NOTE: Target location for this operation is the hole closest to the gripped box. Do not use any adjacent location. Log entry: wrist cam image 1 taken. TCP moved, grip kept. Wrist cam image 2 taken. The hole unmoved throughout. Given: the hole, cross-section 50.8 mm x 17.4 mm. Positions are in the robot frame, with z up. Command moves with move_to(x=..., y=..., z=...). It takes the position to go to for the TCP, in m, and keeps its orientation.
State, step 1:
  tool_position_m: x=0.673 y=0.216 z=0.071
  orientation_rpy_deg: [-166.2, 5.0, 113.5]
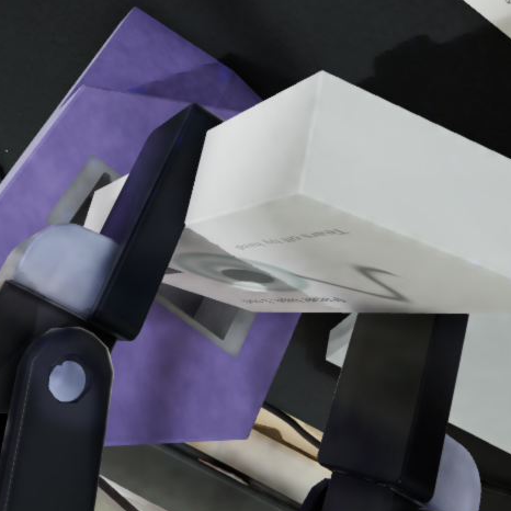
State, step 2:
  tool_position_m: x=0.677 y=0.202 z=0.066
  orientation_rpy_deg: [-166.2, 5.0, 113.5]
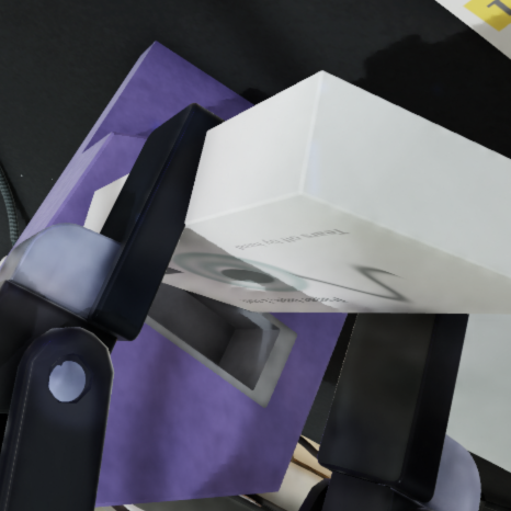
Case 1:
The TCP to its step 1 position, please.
move_to(x=0.673, y=0.216, z=0.071)
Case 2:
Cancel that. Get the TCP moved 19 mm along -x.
move_to(x=0.658, y=0.202, z=0.066)
